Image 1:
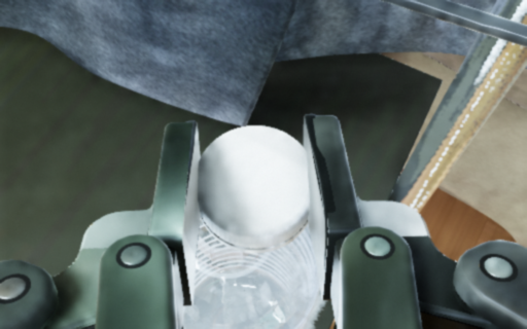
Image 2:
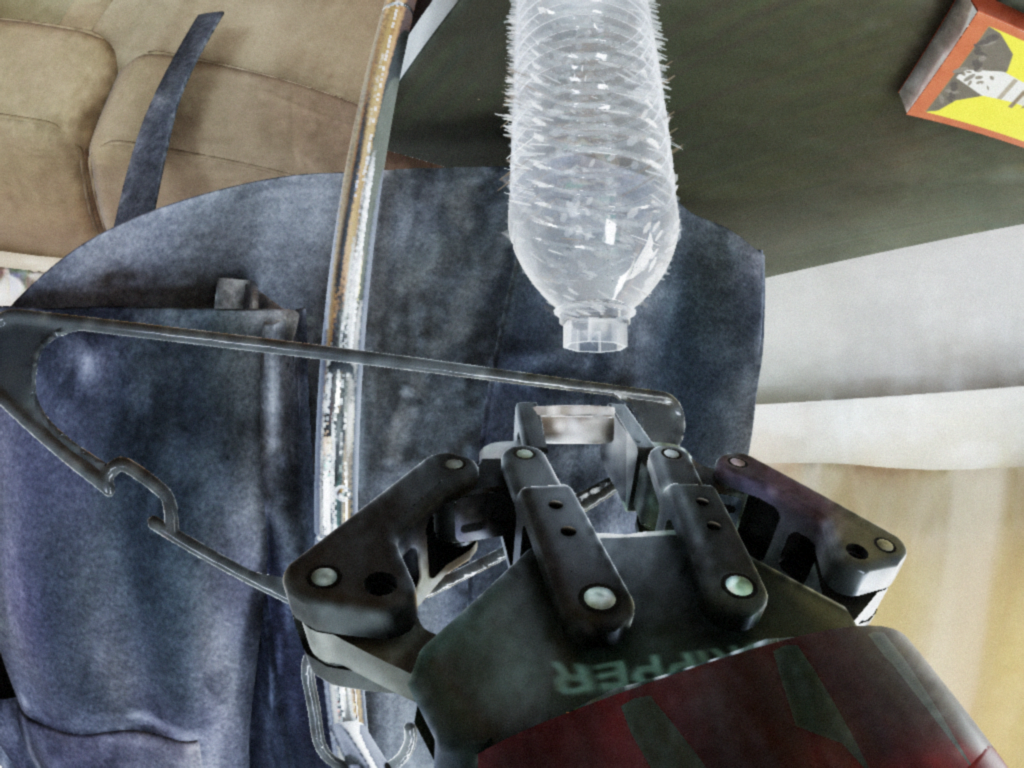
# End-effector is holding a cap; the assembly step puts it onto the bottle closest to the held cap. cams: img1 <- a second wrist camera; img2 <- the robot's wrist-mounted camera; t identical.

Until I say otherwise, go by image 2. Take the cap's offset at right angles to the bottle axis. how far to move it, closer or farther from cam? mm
farther, 5 mm

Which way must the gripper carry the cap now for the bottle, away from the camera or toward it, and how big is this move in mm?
Away from the camera, 5 mm.

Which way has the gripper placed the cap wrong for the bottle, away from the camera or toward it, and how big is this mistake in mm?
Toward the camera, 5 mm.

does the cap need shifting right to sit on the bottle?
yes
